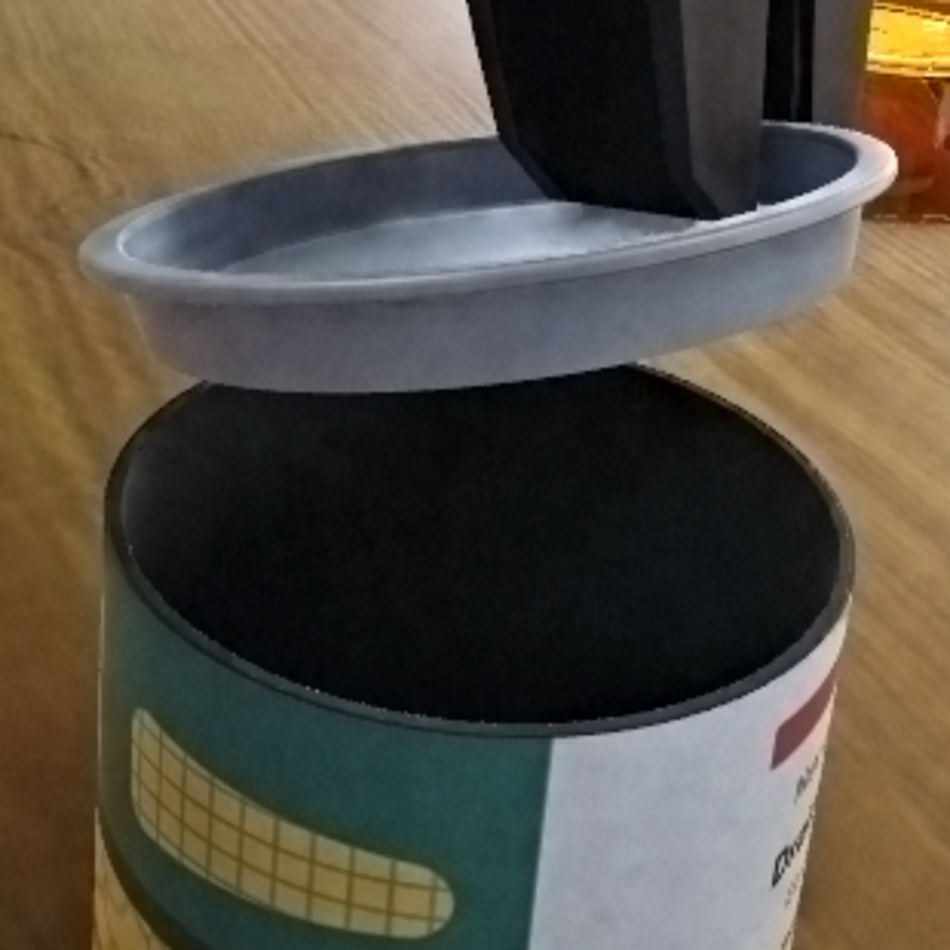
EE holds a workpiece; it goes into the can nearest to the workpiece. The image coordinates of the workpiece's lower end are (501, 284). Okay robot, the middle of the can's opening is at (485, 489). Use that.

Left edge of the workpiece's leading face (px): (152, 322)
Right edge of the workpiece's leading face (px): (850, 245)
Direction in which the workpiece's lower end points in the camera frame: [0.11, 0.99, 0.11]
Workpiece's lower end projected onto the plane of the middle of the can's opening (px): (481, 489)
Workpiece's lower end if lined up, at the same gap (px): (505, 283)
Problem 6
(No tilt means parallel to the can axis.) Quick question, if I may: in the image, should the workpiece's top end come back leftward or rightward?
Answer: It should come back 12° rightward.
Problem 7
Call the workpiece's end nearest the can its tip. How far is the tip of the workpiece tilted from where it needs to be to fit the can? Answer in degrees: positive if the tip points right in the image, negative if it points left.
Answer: +12°
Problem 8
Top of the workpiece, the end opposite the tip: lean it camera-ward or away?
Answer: Camera-ward
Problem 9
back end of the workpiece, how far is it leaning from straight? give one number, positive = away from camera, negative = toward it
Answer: +10°
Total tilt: 15°
